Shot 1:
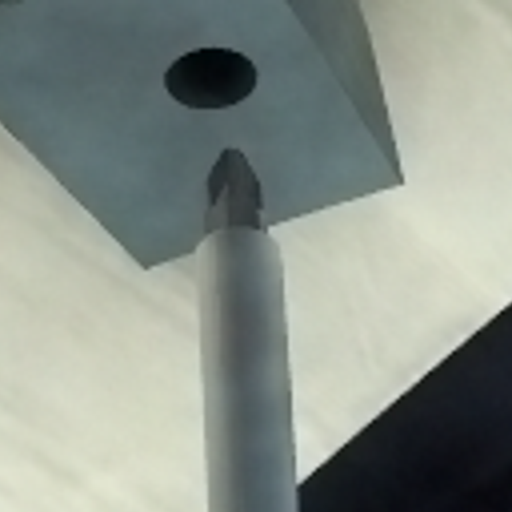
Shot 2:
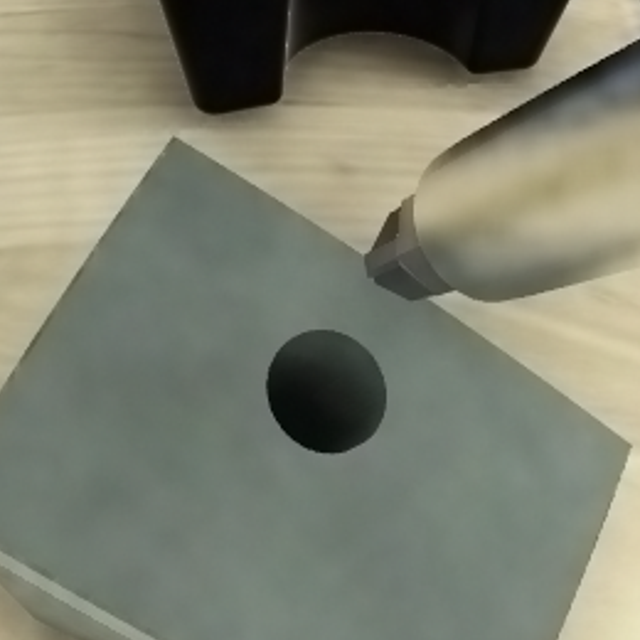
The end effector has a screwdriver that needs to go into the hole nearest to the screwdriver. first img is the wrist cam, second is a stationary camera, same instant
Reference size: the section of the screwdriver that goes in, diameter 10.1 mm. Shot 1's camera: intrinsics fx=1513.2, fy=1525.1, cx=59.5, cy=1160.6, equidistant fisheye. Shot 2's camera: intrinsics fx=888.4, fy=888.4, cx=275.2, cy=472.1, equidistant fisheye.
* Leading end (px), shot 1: (231, 152)

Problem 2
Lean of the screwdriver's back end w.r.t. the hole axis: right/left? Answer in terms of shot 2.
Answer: Right

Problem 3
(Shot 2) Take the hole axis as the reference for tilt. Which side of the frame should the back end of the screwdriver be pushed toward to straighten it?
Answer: Left
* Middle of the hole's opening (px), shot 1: (211, 79)
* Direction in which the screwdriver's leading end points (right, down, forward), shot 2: [-0.34, -0.01, 0.94]

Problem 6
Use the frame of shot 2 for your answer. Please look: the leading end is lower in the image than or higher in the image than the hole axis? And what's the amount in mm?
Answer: Higher, 5 mm

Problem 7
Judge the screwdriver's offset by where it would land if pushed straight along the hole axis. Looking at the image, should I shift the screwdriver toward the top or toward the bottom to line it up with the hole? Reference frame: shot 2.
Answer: Shift it toward the bottom of the image.
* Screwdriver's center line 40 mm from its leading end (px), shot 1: (250, 443)
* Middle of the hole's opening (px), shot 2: (328, 390)
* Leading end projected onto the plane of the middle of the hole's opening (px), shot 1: (214, 49)
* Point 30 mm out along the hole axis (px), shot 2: (491, 285)
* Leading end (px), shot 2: (378, 268)
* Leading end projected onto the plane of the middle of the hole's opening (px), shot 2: (297, 339)
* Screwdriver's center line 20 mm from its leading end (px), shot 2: (538, 200)

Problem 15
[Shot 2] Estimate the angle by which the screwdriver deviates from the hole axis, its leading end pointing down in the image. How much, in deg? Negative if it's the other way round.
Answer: -8.8

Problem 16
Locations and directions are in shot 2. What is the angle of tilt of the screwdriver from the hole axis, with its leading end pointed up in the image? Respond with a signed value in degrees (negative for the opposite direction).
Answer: 8.8

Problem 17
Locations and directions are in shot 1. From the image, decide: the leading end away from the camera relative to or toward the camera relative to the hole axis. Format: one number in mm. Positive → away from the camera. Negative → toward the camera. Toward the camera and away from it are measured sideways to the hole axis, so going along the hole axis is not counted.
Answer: -6

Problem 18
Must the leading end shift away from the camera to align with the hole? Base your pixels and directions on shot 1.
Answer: Yes
